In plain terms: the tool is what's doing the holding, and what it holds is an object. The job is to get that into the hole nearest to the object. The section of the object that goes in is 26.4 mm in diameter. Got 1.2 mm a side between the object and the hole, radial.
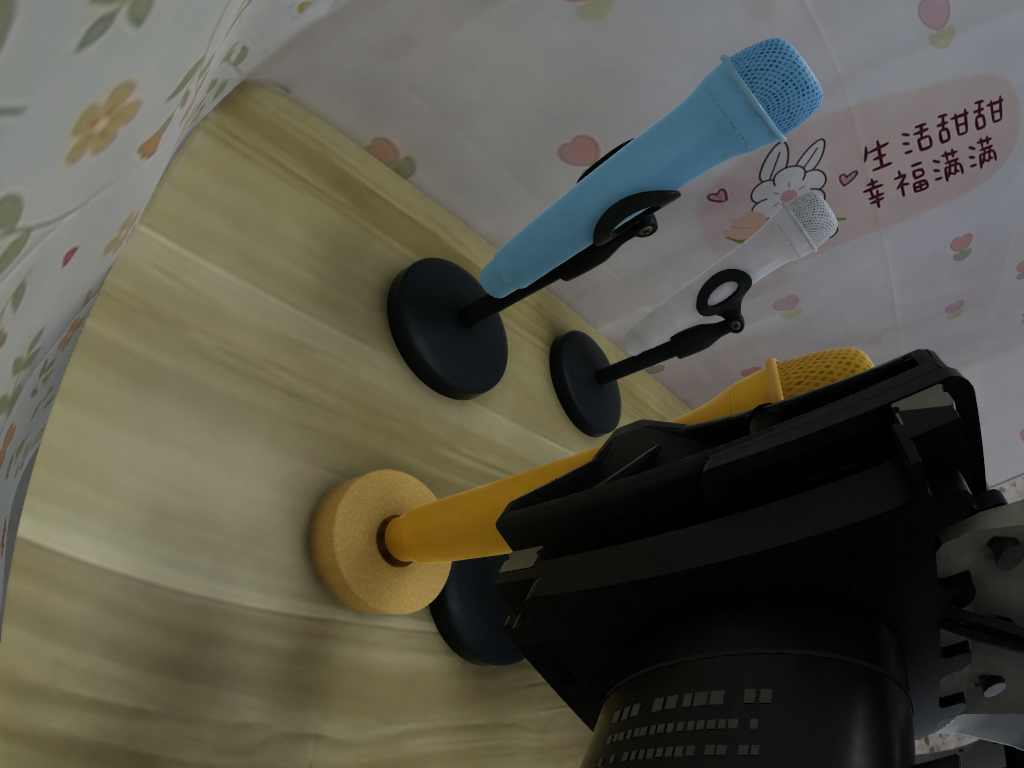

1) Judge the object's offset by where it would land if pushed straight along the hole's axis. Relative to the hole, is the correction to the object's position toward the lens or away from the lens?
Toward the lens
